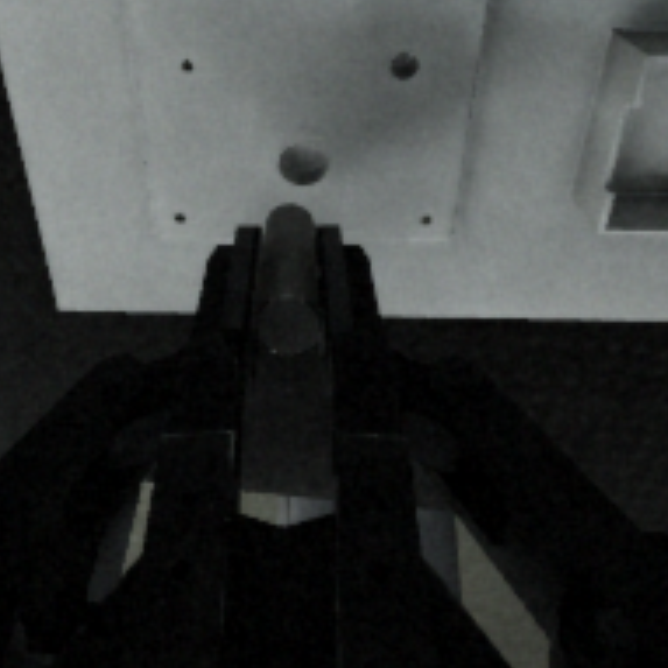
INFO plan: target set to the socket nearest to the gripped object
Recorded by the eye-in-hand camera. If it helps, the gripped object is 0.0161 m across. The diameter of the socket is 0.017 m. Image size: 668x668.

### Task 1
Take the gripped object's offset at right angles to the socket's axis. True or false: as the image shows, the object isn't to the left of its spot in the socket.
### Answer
False

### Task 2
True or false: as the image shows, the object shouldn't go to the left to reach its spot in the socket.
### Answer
True

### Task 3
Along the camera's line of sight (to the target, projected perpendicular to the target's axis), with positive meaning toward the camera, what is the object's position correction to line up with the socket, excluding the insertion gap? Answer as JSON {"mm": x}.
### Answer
{"mm": 9}

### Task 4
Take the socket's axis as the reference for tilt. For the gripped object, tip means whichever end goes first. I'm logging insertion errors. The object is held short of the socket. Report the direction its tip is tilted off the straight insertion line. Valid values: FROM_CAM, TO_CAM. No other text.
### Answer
FROM_CAM

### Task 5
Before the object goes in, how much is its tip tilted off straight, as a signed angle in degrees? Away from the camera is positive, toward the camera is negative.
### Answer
+12°
